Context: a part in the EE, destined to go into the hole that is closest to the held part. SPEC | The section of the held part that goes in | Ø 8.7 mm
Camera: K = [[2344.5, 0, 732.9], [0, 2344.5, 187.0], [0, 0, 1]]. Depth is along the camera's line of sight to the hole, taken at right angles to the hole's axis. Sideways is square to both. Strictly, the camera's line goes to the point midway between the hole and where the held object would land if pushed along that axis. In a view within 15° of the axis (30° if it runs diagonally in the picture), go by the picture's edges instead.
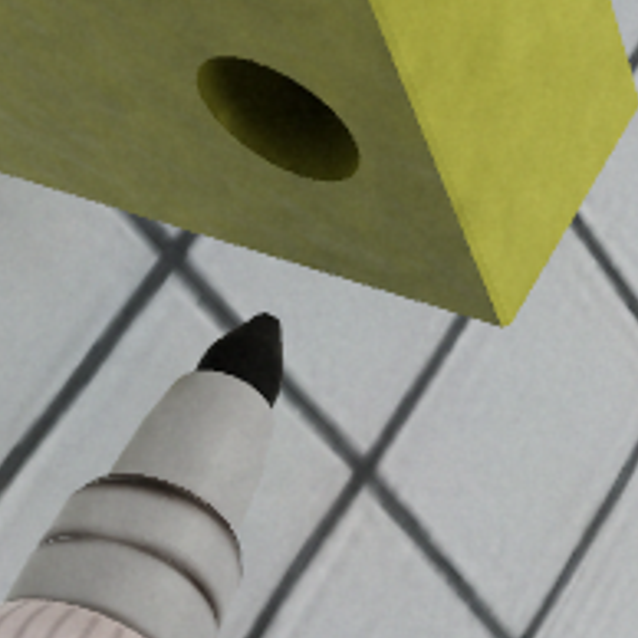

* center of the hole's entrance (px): [277, 120]
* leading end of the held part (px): [269, 319]
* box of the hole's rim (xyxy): [196, 56, 360, 181]
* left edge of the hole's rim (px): [198, 68]
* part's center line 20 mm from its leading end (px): [147, 554]
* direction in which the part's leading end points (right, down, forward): [0.22, -0.65, 0.72]
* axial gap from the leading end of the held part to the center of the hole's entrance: 12 mm
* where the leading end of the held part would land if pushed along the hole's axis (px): [360, 181]
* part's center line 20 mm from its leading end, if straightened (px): [101, 576]

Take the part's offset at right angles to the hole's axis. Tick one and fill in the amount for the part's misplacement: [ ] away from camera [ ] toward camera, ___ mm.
Away from camera, 1 mm

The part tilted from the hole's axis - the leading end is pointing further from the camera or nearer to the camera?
further

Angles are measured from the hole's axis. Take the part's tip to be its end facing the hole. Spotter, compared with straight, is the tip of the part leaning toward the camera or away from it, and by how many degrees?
Away from the camera, 17°

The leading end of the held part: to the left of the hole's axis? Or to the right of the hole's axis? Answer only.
right

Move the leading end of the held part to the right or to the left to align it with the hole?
left

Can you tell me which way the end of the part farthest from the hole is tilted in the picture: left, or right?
Right
